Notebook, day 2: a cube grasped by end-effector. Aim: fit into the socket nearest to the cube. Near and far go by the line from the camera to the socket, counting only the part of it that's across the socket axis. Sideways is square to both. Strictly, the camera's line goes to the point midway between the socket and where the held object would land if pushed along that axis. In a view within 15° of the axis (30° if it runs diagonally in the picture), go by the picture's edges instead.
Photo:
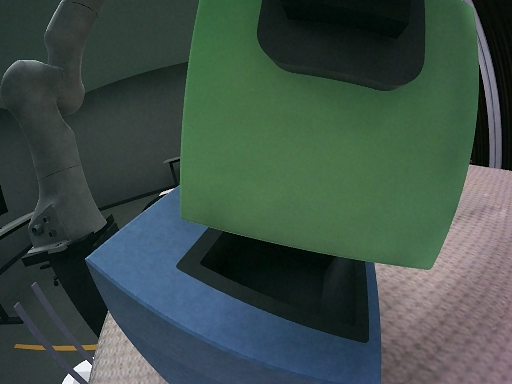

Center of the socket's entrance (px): (296, 246)
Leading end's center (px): (314, 202)
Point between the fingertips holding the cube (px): (335, 81)
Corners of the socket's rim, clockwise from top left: (254, 189), (353, 231), (355, 327), (199, 263)
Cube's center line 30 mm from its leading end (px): (330, 90)
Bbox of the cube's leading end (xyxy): [178, 170, 432, 272]
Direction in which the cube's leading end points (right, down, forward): [-0.09, 0.94, 0.33]
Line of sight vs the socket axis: 51°
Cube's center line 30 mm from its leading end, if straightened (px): (362, 97)
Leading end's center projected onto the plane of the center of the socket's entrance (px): (283, 260)

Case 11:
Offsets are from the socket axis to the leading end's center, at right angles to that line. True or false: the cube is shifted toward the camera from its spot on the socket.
True

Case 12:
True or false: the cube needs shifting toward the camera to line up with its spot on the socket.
False

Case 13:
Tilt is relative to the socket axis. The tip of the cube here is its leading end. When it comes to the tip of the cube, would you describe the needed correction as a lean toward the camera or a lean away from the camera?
Away

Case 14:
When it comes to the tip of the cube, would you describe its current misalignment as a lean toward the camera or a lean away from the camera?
Toward

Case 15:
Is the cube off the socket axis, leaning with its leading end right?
Yes

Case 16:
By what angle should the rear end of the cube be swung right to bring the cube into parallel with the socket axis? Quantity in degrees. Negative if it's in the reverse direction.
15

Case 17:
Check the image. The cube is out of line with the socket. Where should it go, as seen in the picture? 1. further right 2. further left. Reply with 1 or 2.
1

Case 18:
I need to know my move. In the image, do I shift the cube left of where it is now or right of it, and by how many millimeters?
Right of it, 1.3 mm
